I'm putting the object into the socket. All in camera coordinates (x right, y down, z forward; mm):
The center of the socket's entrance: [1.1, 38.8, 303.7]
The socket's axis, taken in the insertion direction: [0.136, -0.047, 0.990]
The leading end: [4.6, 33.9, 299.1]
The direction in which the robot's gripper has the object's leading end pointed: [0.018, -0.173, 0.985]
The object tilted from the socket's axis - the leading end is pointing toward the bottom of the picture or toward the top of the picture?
Up
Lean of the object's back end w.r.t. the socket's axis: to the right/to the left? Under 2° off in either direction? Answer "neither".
Right
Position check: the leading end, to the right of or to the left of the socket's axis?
Right
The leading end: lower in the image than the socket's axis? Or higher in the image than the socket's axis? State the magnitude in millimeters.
Higher, 5 mm
